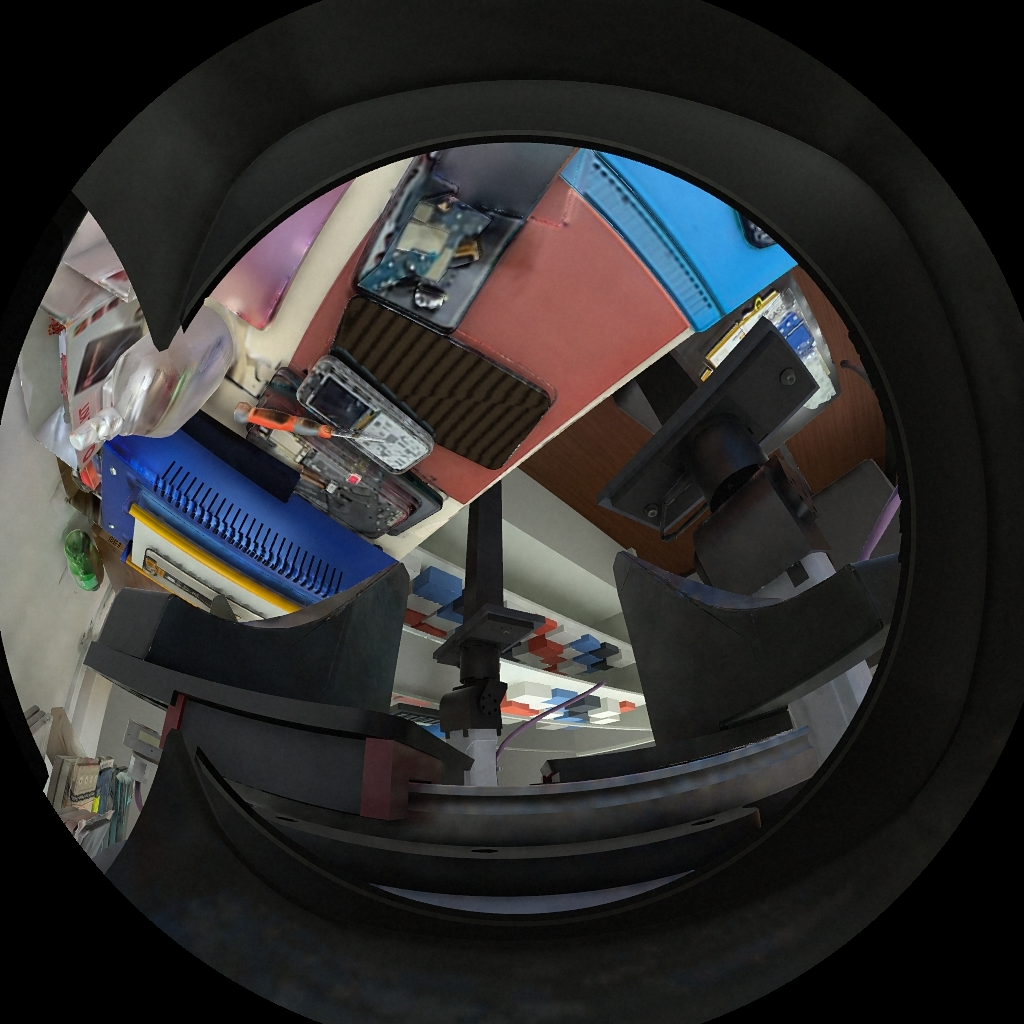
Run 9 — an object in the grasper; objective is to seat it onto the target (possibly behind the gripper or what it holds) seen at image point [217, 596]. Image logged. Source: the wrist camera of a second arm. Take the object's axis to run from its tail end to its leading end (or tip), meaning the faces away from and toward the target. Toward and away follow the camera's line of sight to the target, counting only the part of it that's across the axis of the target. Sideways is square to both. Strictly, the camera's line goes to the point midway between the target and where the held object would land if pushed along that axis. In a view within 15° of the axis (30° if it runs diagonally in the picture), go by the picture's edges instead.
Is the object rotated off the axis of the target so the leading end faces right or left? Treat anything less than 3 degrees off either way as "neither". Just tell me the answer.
neither
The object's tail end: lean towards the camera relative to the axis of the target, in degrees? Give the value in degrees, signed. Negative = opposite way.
-1
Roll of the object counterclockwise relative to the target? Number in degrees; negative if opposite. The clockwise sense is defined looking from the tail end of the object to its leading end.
-1
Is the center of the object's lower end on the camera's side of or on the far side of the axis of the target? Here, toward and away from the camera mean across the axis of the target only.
Far side
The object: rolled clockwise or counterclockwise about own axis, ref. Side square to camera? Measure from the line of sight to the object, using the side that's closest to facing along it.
Clockwise
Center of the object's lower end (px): [208, 599]
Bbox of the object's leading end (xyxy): [141, 545, 286, 639]
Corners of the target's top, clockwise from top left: [133, 514], [326, 629], [283, 648], [128, 560]
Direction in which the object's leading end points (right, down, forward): [-0.02, -0.74, 0.67]
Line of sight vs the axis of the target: 70 degrees
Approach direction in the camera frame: [-0.03, -0.74, 0.67]
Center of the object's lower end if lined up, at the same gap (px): [216, 599]
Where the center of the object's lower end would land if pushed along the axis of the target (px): [209, 597]
